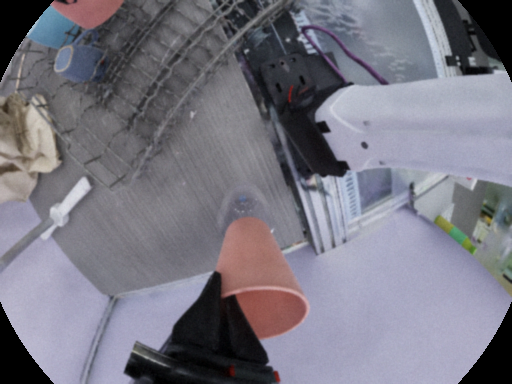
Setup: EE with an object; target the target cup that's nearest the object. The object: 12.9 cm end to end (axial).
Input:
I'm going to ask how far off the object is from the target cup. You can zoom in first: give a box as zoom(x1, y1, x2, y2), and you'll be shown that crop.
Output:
zoom(110, 140, 330, 360)
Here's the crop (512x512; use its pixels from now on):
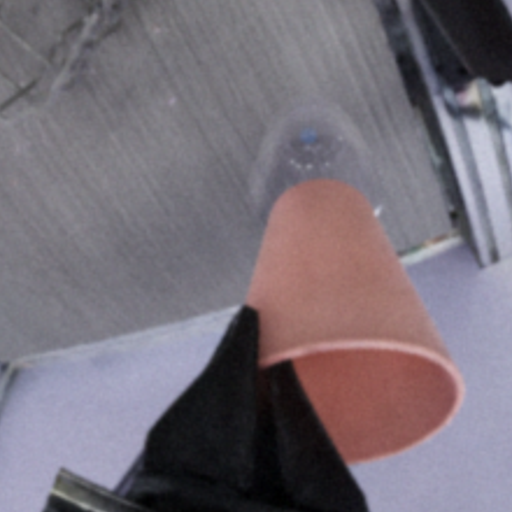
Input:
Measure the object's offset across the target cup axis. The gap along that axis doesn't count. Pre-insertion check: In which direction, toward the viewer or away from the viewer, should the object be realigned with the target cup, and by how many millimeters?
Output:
Toward the viewer, 5 mm
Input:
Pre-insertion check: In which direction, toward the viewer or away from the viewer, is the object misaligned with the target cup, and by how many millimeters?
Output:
Away from the viewer, 5 mm
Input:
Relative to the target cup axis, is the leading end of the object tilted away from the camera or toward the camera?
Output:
away
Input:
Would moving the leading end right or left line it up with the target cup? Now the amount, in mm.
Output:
left, 1 mm
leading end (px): [321, 222]
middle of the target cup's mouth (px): [316, 196]
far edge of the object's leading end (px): [325, 262]
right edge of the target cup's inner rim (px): [379, 189]
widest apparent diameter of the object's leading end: 103 px
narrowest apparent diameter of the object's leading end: 85 px
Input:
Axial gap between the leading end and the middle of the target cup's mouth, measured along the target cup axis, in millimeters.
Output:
Hard to tell from this far: about 11 to 40 mm. A closer look would help.
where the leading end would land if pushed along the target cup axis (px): [319, 203]
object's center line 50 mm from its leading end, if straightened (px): [328, 284]
